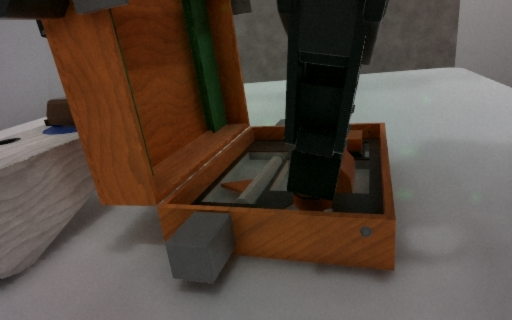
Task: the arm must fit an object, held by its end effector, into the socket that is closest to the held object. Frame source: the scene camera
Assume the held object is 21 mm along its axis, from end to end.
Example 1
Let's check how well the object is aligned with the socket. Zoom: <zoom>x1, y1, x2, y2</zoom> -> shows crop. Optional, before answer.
<zoom>250, 150, 380, 280</zoom>
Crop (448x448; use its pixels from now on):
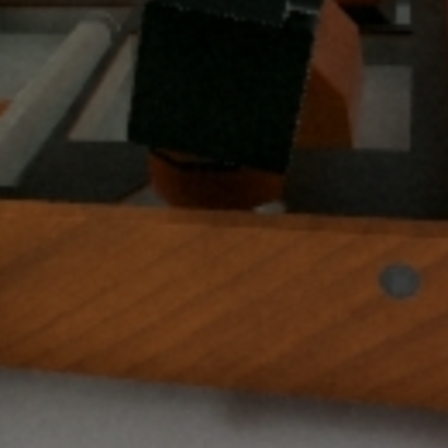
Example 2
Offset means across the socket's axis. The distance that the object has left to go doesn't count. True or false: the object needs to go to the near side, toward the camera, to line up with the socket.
True
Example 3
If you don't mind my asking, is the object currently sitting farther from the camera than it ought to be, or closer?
farther
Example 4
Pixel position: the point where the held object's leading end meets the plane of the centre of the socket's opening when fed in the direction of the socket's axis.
[219, 196]
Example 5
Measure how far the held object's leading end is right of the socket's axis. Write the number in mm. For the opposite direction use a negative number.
2.3
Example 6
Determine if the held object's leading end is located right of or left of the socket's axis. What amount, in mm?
Right, 2.3 mm
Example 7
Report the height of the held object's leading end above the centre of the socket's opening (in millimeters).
1.0 mm
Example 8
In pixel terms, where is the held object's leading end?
[219, 188]
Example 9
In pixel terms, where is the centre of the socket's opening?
[200, 203]
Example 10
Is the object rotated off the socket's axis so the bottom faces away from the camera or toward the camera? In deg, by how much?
Toward, 1 degree
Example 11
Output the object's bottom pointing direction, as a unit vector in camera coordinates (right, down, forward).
[0.12, 0.94, 0.33]
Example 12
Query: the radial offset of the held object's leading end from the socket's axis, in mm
2.8 mm
